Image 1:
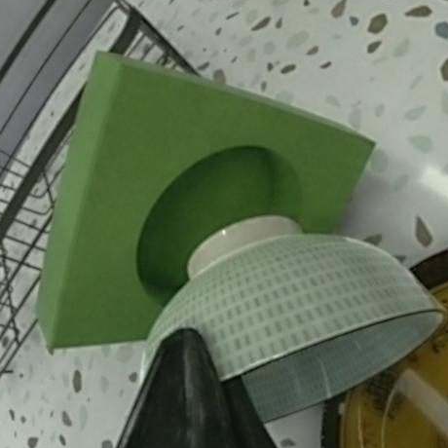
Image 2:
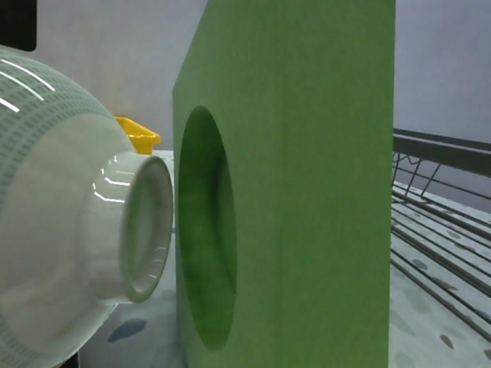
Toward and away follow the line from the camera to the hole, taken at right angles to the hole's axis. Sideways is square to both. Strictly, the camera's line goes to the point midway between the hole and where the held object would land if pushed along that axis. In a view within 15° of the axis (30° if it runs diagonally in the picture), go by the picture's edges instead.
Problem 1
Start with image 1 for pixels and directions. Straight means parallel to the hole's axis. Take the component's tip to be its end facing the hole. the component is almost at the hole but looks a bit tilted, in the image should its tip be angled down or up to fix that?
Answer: its tip should be angled down.
